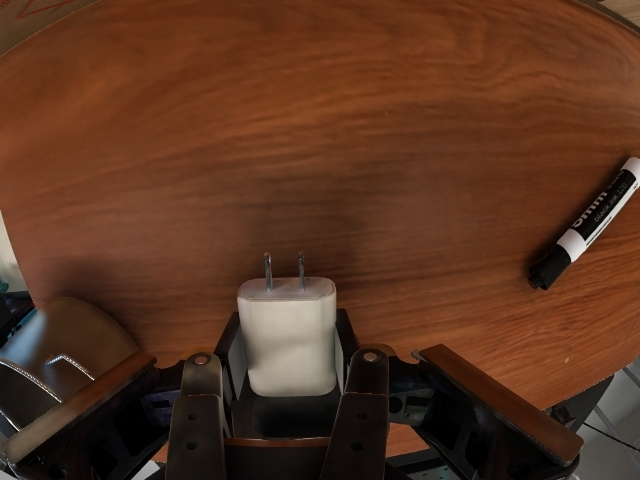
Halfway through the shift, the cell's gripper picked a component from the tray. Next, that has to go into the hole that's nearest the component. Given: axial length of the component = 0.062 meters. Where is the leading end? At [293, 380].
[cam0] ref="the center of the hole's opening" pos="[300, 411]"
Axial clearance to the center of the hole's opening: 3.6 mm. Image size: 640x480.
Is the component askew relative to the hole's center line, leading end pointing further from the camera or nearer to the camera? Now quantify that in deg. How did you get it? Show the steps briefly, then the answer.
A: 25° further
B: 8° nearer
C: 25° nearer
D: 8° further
Leading end at [293, 380]
50 mm back along its center line: [285, 280]
If it were straight, that would be at [285, 288]
The difference has a component of 8.9 px further from the camera
At about 1.3 px/mm, that's 8.9 / 1.3 = 6.8 mm
Its tail end leans asin(6.8 / 50) = 8° that way, so its leading end points nearer to the camera
So: B
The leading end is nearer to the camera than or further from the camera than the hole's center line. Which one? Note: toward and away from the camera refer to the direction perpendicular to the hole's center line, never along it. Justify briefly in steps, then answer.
Leading end at [293, 380], hole at [300, 411]
Gap along the axis ≈ 3.6 mm
Pushed straight in, it lands at [293, 385]
Its miss has a component of 26.9 px further from the camera
Scale that way ≈ 1.66 px/mm
Offset = 26.9 / 1.66 = 16.2 mm
So: Further
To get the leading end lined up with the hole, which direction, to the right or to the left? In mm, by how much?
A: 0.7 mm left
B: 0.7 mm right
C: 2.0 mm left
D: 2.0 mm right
D
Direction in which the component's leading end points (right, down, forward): [0.02, 0.97, 0.24]
